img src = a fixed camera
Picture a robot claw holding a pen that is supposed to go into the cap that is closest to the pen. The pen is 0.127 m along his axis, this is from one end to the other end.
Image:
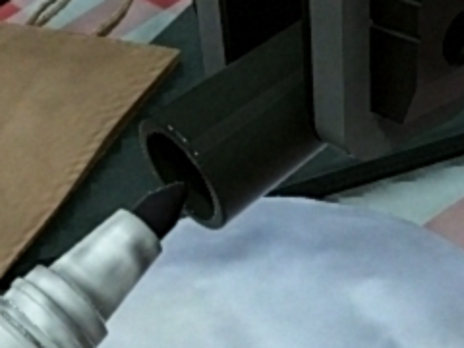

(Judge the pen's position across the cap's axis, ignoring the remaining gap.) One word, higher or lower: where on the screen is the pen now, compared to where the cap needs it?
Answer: lower
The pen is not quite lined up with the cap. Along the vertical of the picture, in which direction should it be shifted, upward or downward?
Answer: Upward
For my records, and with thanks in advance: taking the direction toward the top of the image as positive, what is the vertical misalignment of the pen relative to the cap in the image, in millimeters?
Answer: -1.3 mm
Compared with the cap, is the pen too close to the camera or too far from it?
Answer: Too close
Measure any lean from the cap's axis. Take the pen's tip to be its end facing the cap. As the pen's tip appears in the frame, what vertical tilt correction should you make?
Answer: Tip tilted down
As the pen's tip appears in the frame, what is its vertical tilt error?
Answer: Tip tilted up
